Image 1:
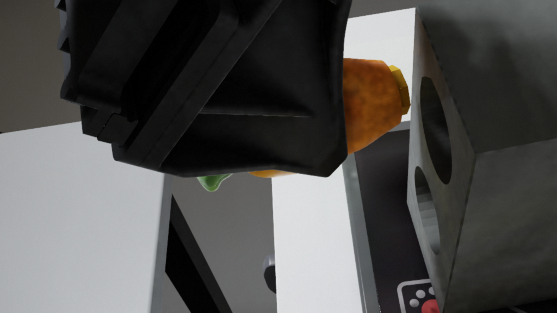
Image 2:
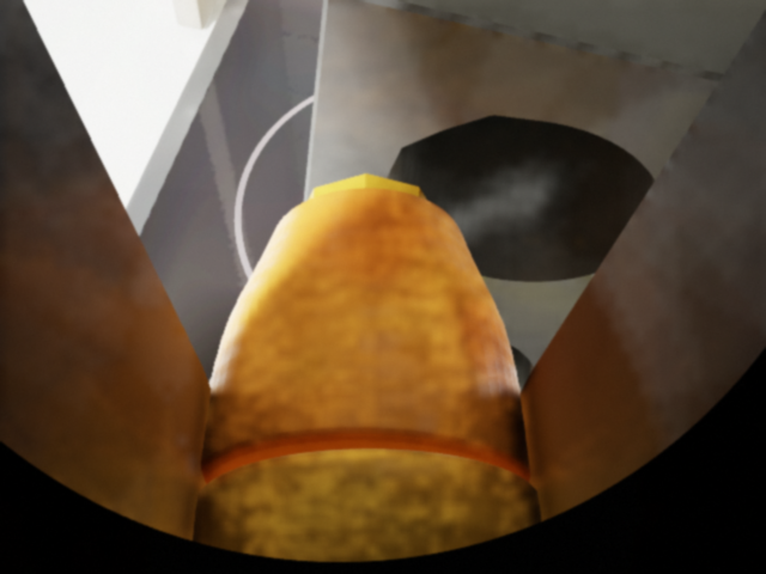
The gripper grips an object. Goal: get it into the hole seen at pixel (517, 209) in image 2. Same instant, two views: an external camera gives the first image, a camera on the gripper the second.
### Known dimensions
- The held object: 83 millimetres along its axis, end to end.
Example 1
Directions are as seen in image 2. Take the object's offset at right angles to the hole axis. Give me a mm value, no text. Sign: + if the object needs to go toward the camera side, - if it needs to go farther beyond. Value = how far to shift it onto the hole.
-3.1
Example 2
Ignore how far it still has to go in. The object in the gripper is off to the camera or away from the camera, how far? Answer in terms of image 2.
To the camera, 3.1 mm.
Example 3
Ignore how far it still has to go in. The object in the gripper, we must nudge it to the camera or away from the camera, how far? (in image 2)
Away from the camera, 3.1 mm.
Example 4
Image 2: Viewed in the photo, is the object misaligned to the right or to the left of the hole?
Left
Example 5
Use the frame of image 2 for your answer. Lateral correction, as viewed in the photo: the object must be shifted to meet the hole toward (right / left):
Right
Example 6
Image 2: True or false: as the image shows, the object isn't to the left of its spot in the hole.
False
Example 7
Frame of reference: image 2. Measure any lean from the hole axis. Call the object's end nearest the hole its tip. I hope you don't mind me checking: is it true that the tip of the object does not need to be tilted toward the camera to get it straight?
No
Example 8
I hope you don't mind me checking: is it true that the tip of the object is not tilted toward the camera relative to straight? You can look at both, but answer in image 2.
Yes
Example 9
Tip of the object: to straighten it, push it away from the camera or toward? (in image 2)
Toward
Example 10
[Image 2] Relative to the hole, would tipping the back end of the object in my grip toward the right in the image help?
No
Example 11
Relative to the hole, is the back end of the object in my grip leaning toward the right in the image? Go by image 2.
Yes
